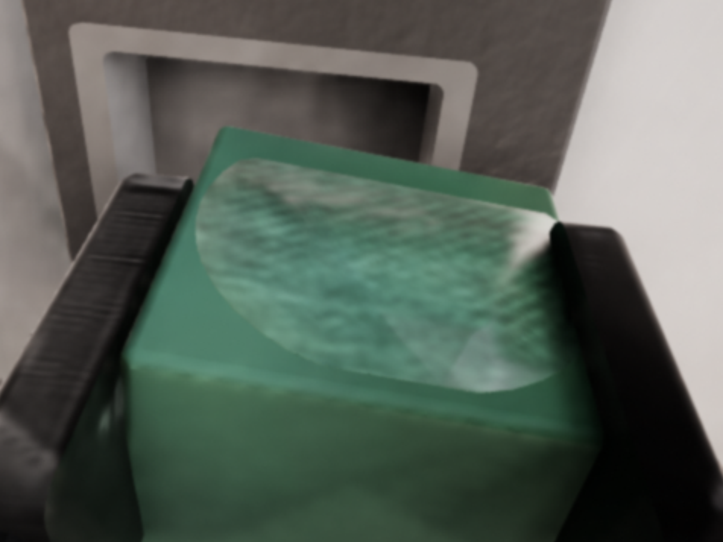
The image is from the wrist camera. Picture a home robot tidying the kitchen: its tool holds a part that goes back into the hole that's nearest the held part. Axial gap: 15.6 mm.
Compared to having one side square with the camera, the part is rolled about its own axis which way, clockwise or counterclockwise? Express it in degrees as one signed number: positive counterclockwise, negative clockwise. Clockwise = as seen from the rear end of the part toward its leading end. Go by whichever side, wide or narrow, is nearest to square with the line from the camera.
-8

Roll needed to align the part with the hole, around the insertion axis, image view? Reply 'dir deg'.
ccw 6

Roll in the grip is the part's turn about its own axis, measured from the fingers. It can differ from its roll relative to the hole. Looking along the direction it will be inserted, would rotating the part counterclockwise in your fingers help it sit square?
Yes

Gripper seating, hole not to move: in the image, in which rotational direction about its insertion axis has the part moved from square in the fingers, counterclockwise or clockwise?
Clockwise

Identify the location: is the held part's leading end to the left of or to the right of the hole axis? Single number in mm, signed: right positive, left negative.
13.0

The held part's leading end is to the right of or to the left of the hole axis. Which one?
right

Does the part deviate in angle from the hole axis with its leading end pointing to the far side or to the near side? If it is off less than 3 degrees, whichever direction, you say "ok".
ok
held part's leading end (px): (362, 264)
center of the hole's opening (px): (271, 194)
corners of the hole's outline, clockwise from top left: (101, 50), (445, 84), (406, 309), (131, 283)
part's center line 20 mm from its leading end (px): (353, 384)
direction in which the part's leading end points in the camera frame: [0.05, -0.62, 0.78]
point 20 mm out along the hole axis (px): (249, 283)
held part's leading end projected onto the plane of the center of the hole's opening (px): (366, 197)
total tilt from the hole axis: 1 degree
